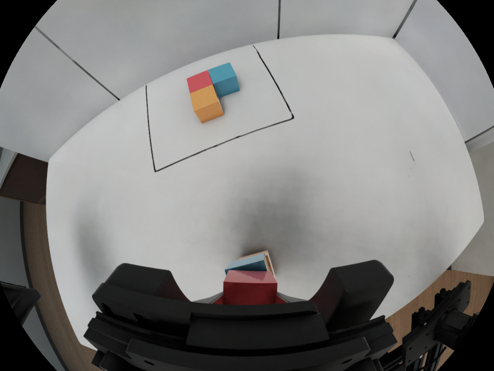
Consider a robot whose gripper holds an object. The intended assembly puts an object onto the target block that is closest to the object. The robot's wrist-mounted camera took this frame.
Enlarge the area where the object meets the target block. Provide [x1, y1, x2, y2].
[200, 240, 300, 340]
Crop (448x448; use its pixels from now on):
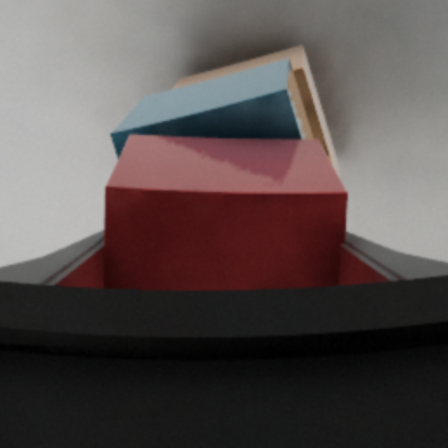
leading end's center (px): x=221, y=224
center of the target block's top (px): x=222, y=195
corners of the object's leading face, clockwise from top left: x=129, y=133, x=319, y=138, x=309, y=305, x=126, y=300
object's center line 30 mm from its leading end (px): x=222, y=277
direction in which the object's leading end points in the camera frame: [0.01, 0.23, 0.97]
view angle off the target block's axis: 20 deg
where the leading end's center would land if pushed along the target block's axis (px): x=223, y=218
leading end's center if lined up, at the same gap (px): x=221, y=202

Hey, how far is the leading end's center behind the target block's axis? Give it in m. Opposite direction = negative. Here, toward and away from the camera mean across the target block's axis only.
0.005

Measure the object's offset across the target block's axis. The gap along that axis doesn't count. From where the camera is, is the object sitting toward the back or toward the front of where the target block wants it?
back

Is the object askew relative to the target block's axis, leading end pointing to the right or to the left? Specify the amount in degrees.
left, 5 deg

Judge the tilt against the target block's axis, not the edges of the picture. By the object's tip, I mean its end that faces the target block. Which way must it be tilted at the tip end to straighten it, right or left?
right

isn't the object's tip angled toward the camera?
no

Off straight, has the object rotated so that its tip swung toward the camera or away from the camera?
Away from the camera

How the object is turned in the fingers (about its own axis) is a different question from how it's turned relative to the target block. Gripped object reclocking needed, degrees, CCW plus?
+2°

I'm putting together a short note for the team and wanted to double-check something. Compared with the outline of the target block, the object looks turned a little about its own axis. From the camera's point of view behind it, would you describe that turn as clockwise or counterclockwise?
Clockwise

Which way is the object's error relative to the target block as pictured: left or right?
Right

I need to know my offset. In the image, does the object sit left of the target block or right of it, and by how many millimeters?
Right of it, 1 mm
